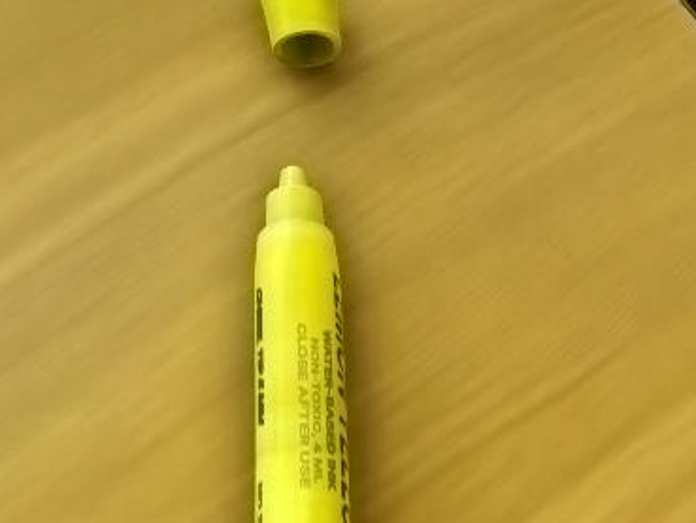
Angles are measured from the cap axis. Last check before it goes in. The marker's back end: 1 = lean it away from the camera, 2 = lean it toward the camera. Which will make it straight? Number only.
1
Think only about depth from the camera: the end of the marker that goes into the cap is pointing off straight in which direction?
Away from the camera
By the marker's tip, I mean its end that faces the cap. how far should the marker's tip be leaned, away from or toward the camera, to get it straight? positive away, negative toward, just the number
-8°
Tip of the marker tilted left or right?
Right
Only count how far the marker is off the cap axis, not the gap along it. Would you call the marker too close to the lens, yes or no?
No
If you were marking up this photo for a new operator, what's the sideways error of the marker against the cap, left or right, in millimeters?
Left, 6.8 mm
